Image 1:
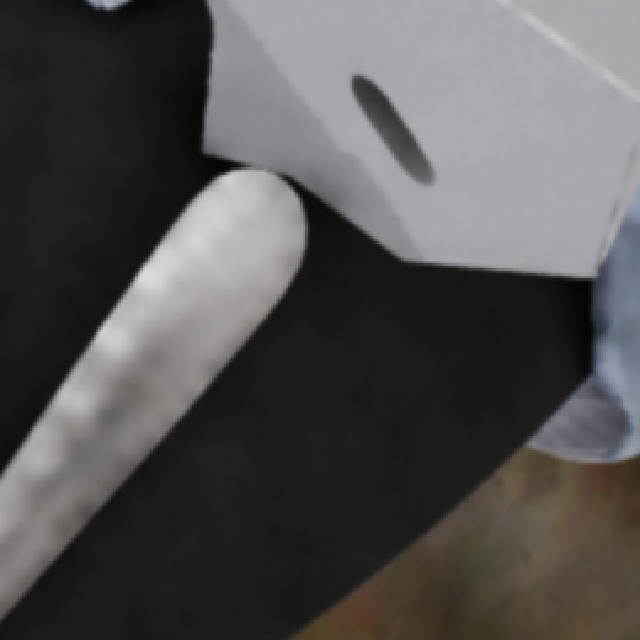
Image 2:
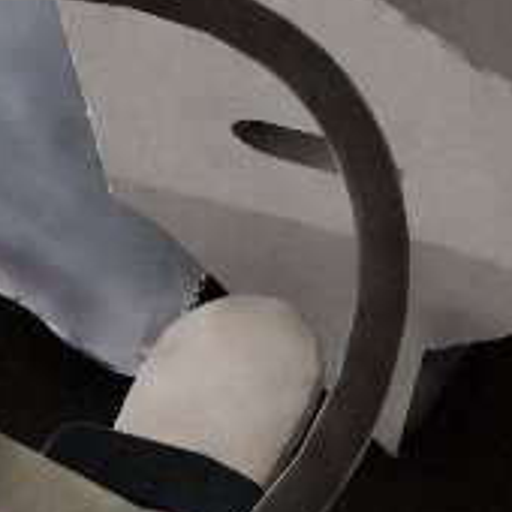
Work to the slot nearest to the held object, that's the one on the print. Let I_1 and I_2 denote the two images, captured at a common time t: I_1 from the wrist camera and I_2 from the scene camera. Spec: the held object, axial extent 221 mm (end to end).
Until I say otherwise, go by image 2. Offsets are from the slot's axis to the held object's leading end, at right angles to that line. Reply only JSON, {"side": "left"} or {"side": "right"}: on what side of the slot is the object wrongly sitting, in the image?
{"side": "right"}
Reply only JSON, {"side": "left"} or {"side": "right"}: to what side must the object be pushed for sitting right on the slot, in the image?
{"side": "left"}
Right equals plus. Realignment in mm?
-4.6 mm
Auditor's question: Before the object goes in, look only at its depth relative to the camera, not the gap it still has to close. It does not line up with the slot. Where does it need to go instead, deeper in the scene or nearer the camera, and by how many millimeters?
Nearer the camera, 11.3 mm
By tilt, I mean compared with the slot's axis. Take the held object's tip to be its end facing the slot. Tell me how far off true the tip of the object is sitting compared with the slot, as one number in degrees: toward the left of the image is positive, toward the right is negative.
6°
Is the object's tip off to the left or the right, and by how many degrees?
The left, 6°
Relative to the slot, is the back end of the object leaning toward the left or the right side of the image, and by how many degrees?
Toward the right side, 6 degrees
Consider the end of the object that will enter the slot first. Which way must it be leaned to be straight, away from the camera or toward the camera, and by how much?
Away from the camera, 4°
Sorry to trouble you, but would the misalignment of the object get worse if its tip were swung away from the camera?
No
